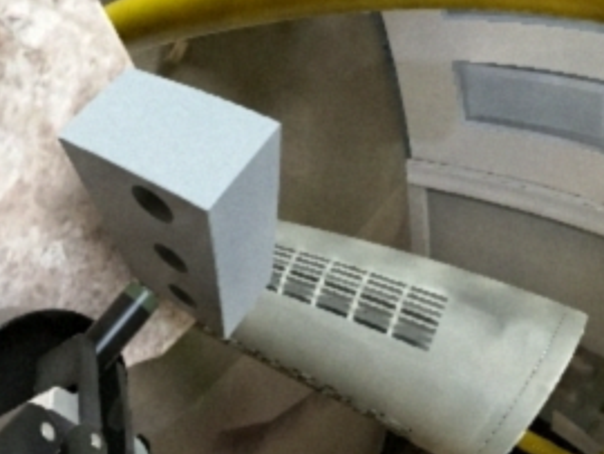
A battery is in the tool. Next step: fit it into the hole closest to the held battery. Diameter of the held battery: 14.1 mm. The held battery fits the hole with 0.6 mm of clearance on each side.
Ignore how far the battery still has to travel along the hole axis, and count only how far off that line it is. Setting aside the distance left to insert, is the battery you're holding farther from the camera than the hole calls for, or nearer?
Farther
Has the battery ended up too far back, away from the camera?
Yes
